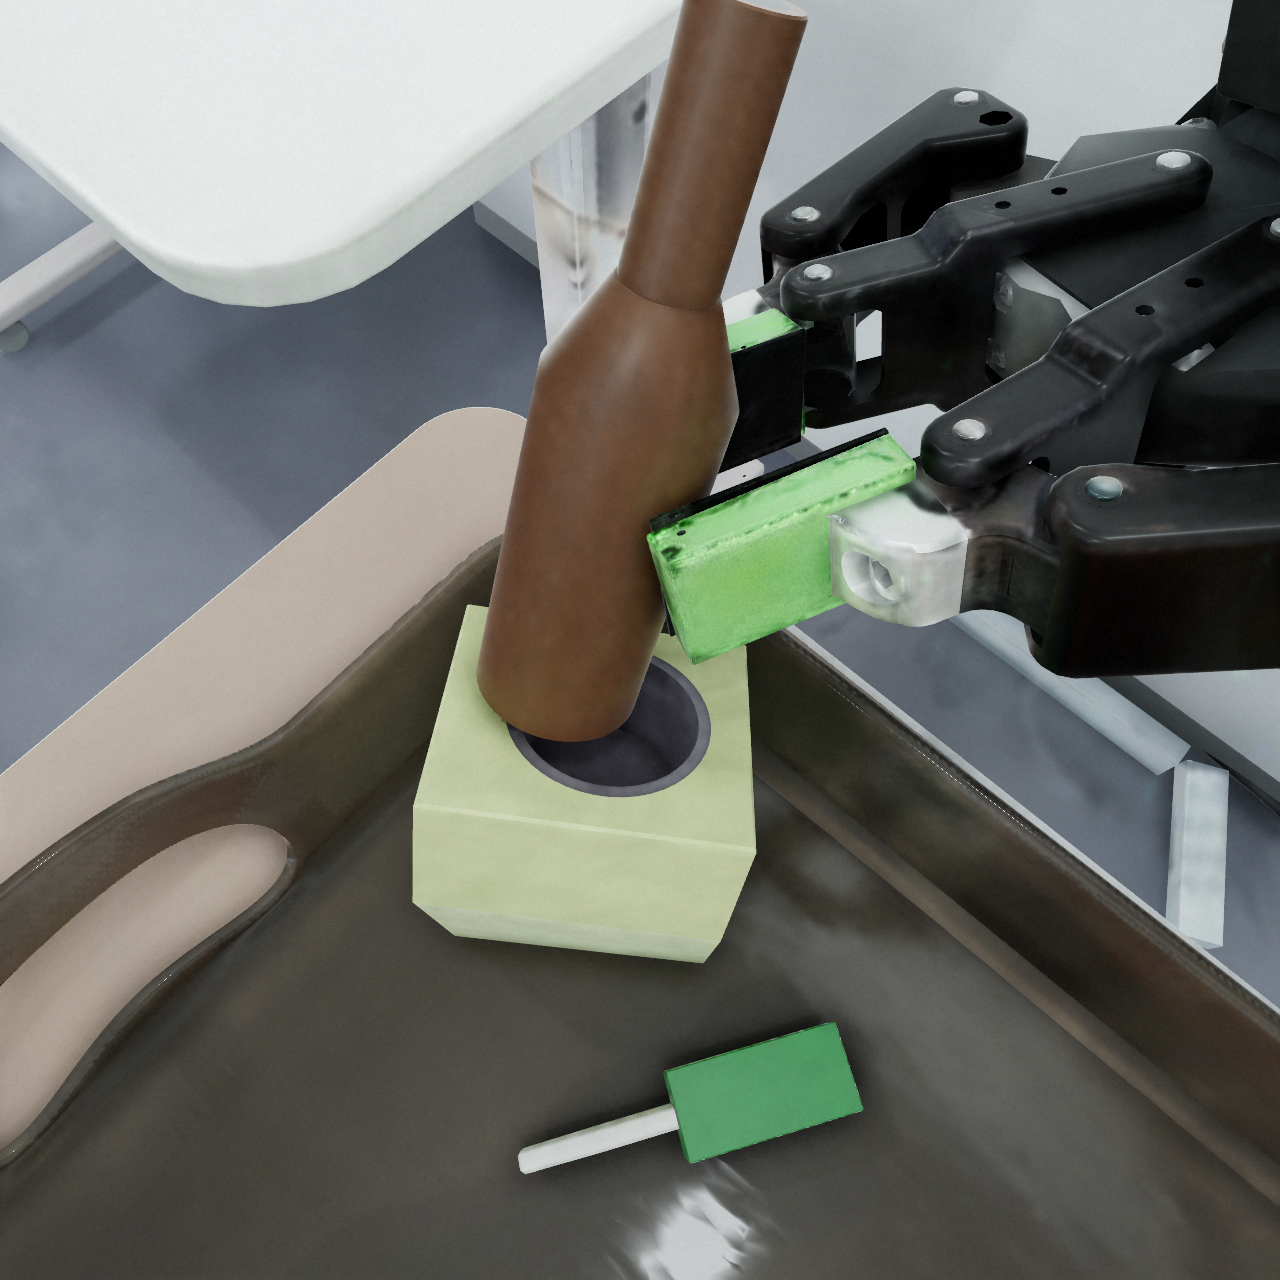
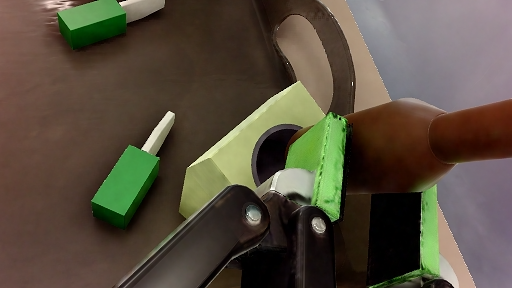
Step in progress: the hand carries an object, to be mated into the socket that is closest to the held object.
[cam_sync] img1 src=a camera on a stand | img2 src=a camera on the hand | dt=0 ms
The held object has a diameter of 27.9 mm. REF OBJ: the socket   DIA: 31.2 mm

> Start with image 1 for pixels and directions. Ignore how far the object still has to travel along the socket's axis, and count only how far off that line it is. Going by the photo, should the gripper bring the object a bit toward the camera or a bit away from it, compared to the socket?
A bit toward the camera, 4.0 mm.

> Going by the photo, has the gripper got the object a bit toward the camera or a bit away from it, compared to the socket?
A bit away from the camera, 4.0 mm.

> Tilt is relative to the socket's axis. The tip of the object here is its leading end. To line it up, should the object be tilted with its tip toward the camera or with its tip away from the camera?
Tilt it 2° with its tip away from the camera.

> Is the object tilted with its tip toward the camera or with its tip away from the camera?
It's tilted 2° with its tip toward the camera.

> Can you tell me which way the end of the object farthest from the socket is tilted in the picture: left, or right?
Right

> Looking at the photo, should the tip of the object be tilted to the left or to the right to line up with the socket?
To the right.

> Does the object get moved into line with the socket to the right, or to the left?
right

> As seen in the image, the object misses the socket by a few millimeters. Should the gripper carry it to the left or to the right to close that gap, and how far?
To the right, 9.8 mm
